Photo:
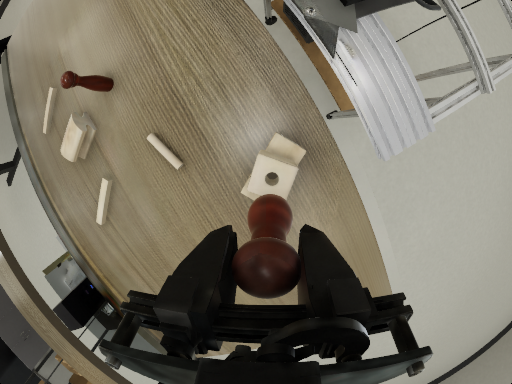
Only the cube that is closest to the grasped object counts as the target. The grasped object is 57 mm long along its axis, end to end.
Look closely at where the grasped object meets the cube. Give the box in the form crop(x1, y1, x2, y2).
crop(160, 90, 360, 290)
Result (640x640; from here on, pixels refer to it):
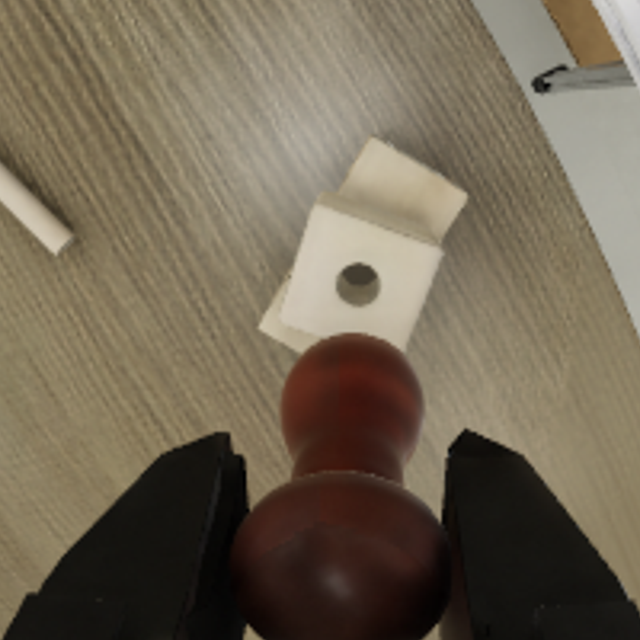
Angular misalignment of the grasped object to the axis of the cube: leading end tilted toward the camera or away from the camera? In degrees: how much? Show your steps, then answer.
If it were straight, the grasped object would be seen about 23° from end-on
It's seen about 29° from end-on
Its tail end leans 29 - 23 = 6° away from the camera, so its leading end points toward the camera
Final answer: 6° toward
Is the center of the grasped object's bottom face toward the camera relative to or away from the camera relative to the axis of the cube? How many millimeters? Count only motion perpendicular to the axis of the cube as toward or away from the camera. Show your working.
Leading end at (353, 391), cube at (358, 286)
Gap along the axis ≈ 33.6 mm
Pushed straight on, it lands at (357, 333)
Its miss has a component of 47.2 px away from the camera
Scale that way ≈ 4.32 px/mm
Offset = 47.2 / 4.32 = 10.9 mm
Final answer: 10.9 mm away
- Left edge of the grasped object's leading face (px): (287, 386)
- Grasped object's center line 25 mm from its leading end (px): (348, 471)
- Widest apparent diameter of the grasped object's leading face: 133 px
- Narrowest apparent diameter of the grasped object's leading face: 116 px
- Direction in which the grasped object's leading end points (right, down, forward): [0.09, -0.40, 0.91]
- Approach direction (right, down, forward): [0.09, -0.30, 0.95]
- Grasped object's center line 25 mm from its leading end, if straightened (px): (349, 456)
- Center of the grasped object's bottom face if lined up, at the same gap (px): (355, 333)
